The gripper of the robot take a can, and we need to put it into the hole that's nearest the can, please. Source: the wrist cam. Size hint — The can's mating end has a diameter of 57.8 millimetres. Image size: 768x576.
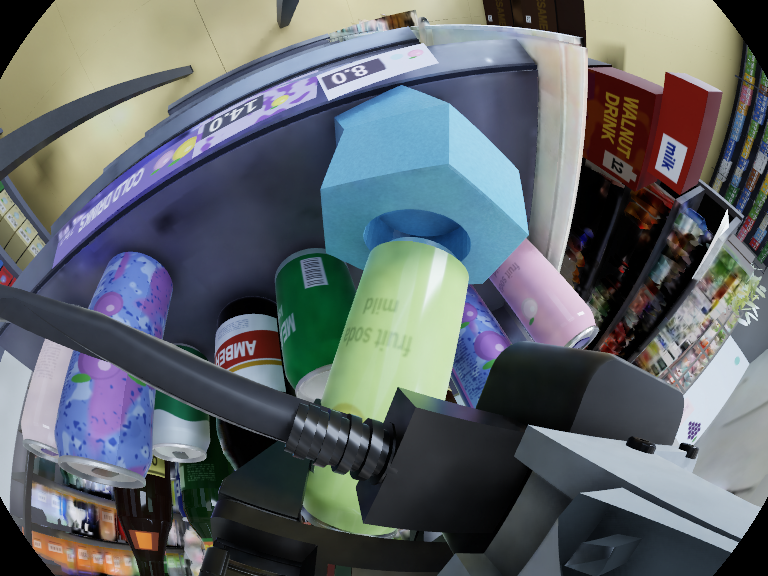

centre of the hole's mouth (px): (416, 244)
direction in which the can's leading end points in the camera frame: [0.26, -0.88, 0.40]
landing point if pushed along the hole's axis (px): (421, 254)
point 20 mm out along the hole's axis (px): (413, 276)
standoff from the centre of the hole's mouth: 3.0 mm
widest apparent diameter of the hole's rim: 108 px
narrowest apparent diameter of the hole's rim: 60 px
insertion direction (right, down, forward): [0.15, -0.90, 0.41]
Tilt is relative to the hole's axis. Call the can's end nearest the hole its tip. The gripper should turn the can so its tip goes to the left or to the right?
So the tip goes to the left.
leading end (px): (420, 259)
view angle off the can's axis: 59°
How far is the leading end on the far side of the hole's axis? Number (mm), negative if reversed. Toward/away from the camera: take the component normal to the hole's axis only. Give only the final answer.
10.7
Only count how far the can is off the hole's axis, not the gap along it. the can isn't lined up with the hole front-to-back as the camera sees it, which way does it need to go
forward, toward the camera
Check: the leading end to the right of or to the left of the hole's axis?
right
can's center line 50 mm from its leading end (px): (399, 341)
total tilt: 7°
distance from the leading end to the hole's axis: 11.2 mm
